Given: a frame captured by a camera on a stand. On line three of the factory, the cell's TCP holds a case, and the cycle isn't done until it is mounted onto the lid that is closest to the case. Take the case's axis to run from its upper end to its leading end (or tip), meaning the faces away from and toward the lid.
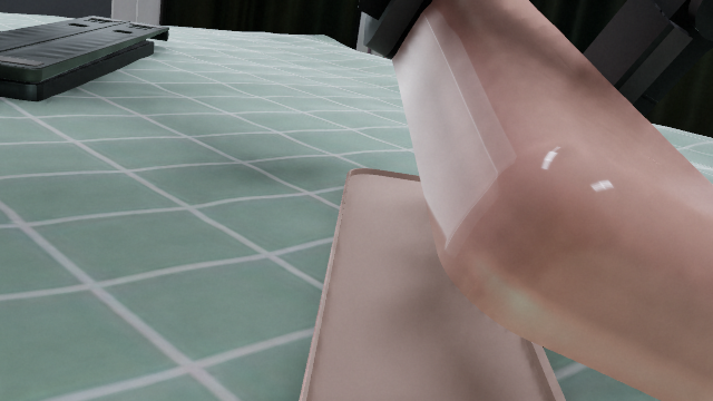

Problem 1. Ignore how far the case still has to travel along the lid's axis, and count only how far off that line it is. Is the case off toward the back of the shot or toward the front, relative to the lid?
Toward the back
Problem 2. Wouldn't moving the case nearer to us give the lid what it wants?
Yes
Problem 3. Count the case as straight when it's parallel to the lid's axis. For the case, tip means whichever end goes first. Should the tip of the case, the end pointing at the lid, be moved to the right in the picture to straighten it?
Yes
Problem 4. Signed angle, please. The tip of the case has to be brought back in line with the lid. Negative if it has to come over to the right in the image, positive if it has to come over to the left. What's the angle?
-23°
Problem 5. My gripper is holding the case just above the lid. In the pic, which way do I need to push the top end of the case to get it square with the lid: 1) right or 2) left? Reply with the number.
2
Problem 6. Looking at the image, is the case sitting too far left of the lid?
No
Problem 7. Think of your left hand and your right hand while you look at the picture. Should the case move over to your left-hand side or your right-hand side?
It should move over to the left-hand side.
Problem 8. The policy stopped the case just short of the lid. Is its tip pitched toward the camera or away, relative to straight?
Its tip is pitched away from the camera.
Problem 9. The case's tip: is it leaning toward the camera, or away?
away
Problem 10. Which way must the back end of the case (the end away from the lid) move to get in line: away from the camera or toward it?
Away from the camera
